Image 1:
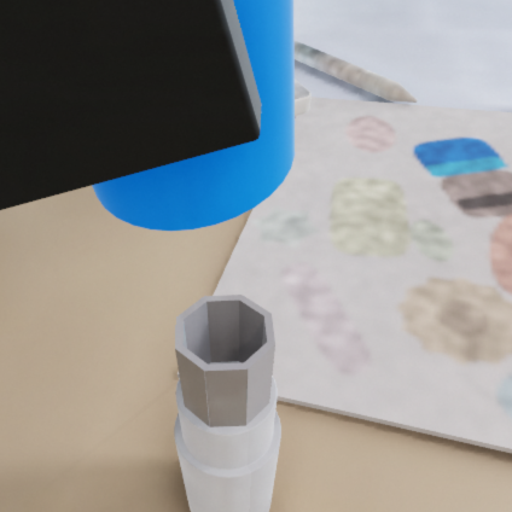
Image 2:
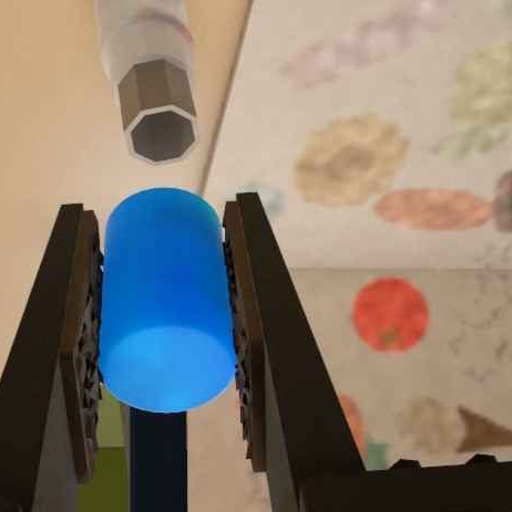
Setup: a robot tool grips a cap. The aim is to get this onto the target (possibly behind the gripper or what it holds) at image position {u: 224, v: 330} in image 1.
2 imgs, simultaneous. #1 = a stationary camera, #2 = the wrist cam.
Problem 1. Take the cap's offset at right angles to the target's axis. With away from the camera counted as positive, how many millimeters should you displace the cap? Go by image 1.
3.3 mm
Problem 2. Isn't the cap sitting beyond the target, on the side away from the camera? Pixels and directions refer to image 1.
No
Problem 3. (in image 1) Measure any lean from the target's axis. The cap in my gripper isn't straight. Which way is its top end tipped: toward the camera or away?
Toward the camera.
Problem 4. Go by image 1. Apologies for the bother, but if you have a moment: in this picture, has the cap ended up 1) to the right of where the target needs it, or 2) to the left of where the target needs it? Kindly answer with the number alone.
2
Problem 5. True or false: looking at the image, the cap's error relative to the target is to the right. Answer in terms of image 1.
False
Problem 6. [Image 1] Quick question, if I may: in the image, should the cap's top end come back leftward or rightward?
It should come back 7° rightward.
